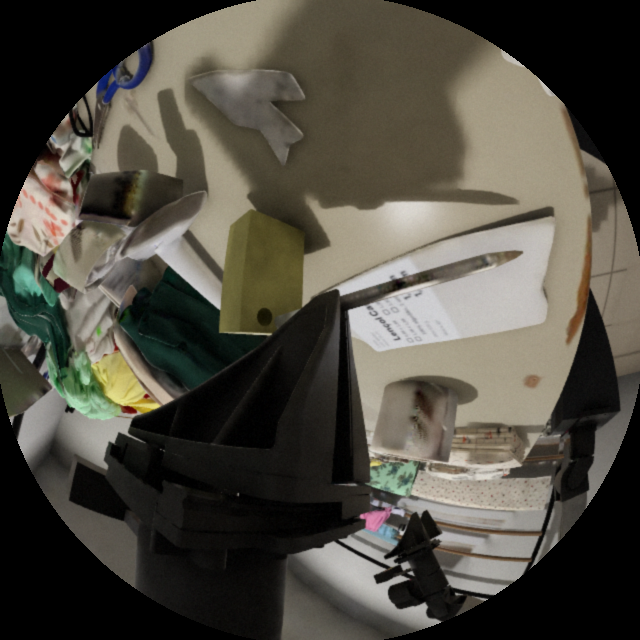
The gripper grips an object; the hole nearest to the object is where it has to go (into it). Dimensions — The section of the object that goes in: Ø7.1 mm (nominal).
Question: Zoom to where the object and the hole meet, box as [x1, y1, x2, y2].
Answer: [220, 260, 320, 360]
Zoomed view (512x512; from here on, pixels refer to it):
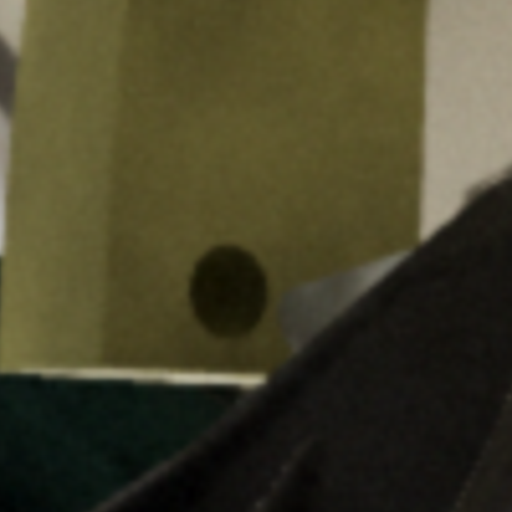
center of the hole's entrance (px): [229, 291]
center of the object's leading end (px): [299, 322]
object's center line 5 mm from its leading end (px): [338, 310]
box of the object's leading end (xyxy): [278, 288, 319, 356]
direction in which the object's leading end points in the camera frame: [-0.88, 0.25, 0.40]
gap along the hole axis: 9.8 mm
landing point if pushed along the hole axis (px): [245, 326]
